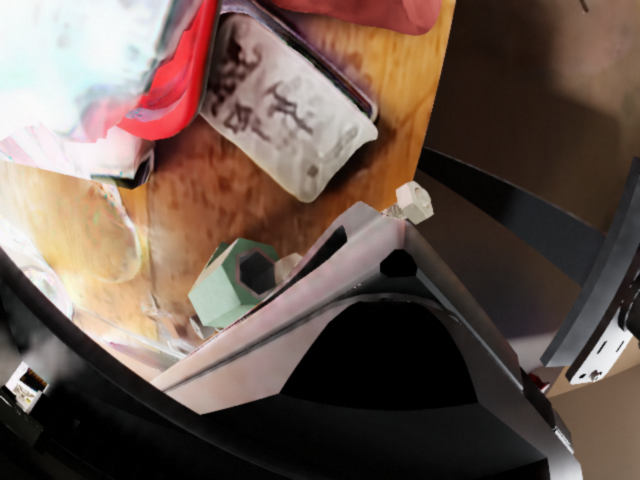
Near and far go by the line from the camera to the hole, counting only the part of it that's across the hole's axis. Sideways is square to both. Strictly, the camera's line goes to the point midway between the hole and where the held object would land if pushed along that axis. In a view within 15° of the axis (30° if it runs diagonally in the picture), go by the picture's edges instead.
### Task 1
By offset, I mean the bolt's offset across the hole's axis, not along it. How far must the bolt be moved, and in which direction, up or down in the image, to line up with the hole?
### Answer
8.1 mm up

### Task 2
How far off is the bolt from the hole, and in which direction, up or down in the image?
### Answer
8.1 mm down

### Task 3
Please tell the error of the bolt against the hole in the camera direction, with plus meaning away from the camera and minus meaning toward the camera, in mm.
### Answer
+11.0 mm

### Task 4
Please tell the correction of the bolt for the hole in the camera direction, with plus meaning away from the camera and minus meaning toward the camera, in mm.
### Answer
-11.0 mm

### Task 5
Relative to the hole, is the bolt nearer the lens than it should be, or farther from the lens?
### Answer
Farther
